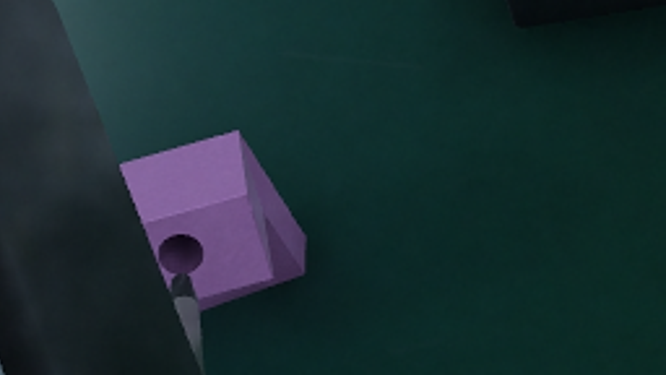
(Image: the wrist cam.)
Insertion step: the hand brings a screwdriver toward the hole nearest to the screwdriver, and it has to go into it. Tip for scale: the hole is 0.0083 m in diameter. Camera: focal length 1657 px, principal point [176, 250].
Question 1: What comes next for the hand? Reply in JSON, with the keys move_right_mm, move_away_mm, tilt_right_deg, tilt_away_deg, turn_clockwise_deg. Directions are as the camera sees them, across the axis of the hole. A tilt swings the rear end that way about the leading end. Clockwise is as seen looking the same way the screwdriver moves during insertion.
{"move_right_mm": 0.0, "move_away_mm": 7.7, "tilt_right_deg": 0, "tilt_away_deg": 6, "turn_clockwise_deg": 0}
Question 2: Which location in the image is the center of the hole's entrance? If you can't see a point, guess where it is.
[180, 254]
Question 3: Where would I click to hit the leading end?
[182, 275]
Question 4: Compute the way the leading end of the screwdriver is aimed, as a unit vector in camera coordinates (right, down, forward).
[-0.01, -0.38, 0.93]
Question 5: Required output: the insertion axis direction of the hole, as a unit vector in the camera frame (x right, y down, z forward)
[-0.02, -0.47, 0.88]
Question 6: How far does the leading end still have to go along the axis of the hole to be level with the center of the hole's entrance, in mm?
22 mm
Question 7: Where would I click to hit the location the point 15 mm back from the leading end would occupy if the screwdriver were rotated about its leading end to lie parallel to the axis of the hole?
[184, 320]
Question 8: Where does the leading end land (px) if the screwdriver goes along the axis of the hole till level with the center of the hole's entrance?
[178, 216]
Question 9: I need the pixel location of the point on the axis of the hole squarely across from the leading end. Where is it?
[184, 315]
